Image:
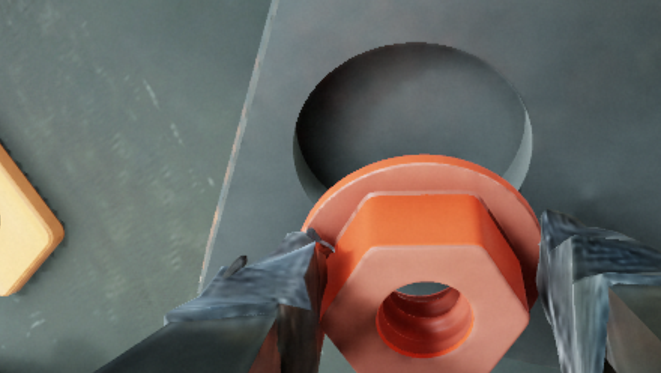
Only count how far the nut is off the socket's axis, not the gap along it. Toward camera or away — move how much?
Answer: 2.4 mm toward the camera.
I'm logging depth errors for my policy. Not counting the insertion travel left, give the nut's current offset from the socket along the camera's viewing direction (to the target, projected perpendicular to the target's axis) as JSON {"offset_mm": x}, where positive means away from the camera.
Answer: {"offset_mm": 2.4}
